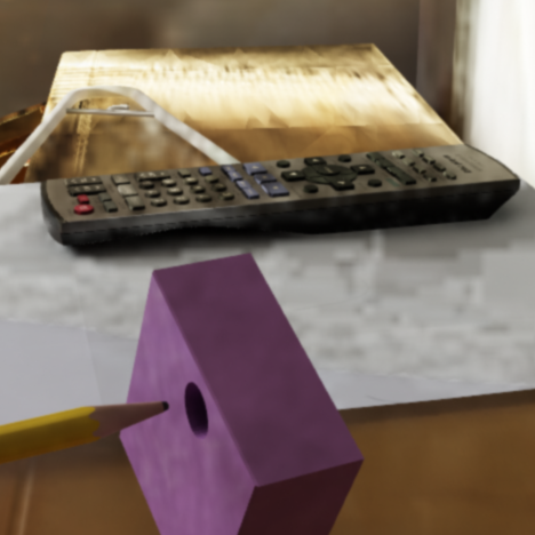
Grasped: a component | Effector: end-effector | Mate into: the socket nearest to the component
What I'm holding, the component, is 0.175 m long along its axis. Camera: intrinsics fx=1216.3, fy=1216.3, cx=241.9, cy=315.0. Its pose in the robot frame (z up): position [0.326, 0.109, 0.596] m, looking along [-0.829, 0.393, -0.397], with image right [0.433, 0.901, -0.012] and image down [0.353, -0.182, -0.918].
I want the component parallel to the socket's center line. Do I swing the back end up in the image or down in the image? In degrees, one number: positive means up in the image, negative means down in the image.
0

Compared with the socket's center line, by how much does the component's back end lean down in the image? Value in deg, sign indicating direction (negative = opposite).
0

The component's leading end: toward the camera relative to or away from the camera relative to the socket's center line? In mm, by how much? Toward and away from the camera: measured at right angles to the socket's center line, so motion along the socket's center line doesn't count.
0 mm

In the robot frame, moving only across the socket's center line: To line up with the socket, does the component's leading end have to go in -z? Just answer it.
yes

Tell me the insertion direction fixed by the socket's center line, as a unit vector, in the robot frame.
[0.00, 1.00, 0.00]

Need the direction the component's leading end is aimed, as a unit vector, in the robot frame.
[0.02, 1.00, 0.02]

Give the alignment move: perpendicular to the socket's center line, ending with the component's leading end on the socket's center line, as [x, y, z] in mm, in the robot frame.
[0.8, 0.0, -2.3]
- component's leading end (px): [169, 405]
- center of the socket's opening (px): [196, 411]
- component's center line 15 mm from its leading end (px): [99, 421]
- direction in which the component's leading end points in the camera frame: [0.91, -0.19, 0.37]
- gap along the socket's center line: 6 mm
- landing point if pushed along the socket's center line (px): [194, 399]
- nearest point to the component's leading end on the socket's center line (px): [171, 416]
